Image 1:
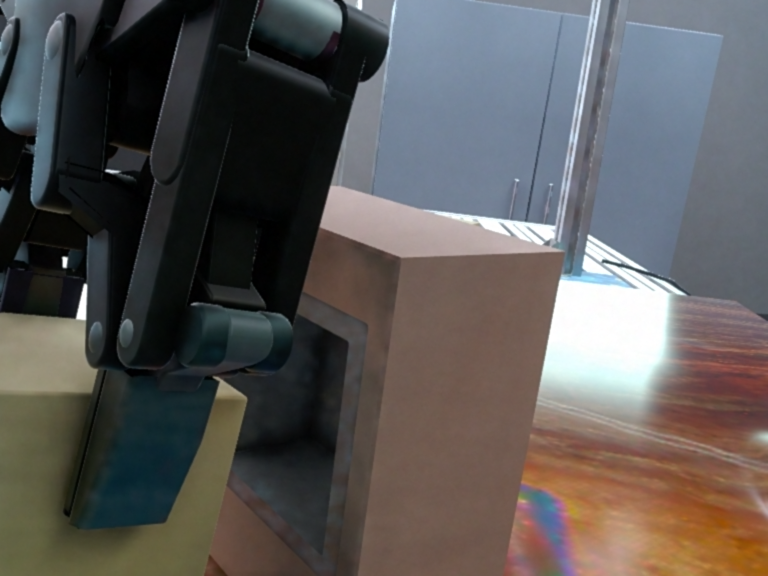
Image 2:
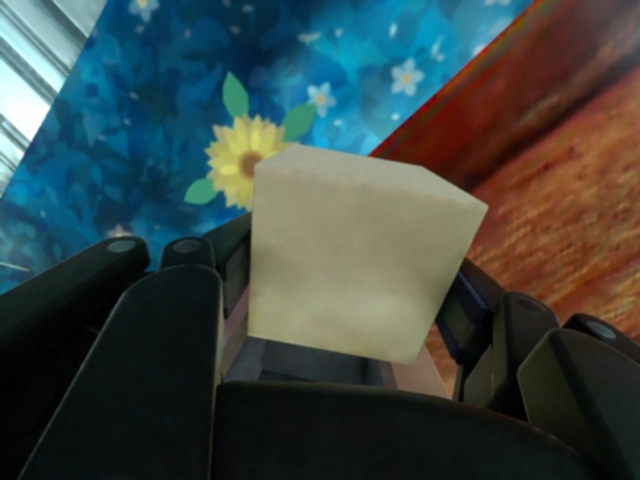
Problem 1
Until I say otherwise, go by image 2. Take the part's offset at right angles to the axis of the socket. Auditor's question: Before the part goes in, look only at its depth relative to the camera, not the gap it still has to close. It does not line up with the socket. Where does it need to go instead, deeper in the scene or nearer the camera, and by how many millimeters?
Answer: Nearer the camera, 11.0 mm
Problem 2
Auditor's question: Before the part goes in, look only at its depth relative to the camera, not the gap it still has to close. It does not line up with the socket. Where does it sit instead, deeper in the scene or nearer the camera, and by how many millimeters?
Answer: Deeper in the scene, 11.0 mm
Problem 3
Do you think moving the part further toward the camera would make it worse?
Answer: No
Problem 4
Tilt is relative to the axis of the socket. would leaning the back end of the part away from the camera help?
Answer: yes
